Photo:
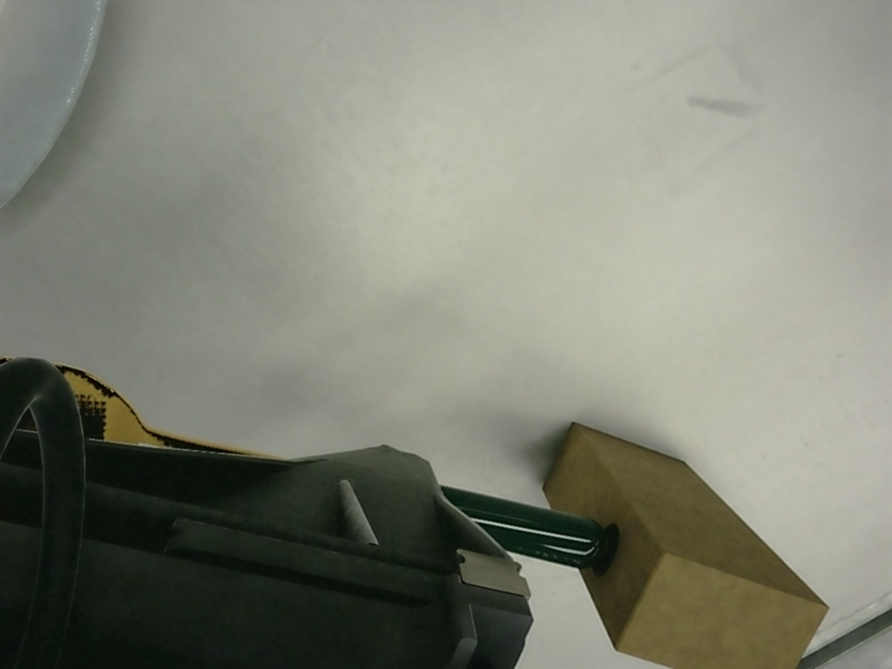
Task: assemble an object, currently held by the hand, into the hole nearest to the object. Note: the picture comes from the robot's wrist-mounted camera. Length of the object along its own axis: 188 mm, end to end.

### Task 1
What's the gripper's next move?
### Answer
Tilt the object's rear end 4 degrees up in the image and 2 degrees away from the camera, pivoting on its leading end. Then slide it straight in.
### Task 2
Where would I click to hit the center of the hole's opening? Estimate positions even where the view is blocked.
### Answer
(605, 549)
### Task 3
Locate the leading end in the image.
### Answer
(603, 548)
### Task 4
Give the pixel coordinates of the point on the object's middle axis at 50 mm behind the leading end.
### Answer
(433, 506)
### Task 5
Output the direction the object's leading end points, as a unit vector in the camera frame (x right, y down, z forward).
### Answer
[0.94, 0.28, 0.20]
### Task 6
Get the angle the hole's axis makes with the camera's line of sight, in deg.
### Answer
64 degrees
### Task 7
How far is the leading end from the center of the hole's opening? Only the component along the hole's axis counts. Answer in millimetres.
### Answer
0.6 mm
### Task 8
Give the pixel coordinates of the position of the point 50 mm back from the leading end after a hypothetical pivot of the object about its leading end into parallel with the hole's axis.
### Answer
(435, 492)
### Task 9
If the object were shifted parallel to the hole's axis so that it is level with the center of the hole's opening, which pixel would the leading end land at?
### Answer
(605, 549)
